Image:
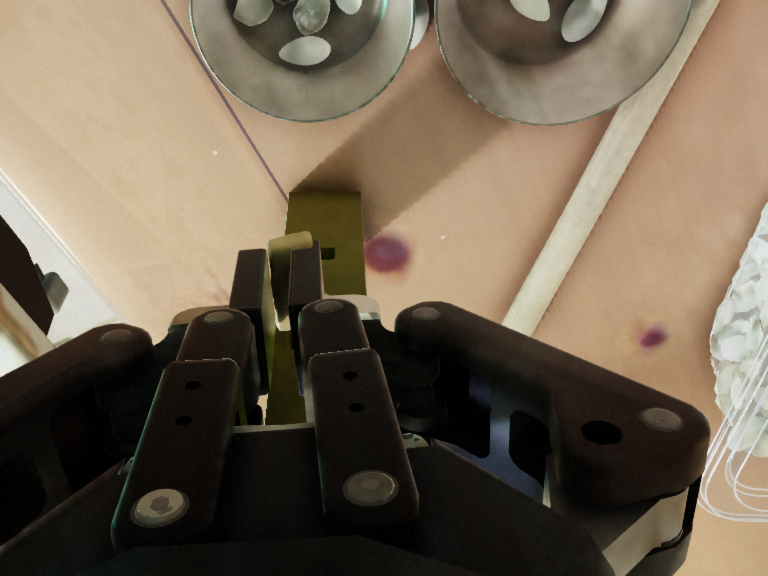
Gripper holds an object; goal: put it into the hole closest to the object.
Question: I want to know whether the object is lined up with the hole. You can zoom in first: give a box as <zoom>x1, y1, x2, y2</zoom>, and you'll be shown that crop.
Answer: <zoom>200, 220, 370, 390</zoom>
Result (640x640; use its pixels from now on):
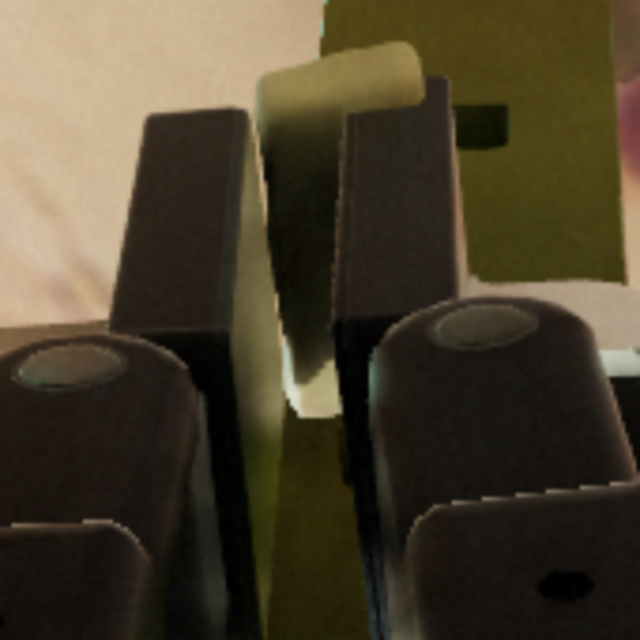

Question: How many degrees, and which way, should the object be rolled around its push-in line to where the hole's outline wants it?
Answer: 9° clockwise.
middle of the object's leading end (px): [360, 401]
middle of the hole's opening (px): [422, 459]
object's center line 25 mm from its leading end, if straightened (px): [343, 91]
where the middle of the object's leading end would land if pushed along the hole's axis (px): [363, 461]

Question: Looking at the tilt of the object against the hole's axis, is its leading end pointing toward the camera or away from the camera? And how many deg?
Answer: away, 1°
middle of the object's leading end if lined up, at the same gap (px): [420, 399]
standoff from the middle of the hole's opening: 5.3 mm
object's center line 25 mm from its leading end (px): [338, 95]
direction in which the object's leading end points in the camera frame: [-0.01, 0.81, 0.59]
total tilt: 1°
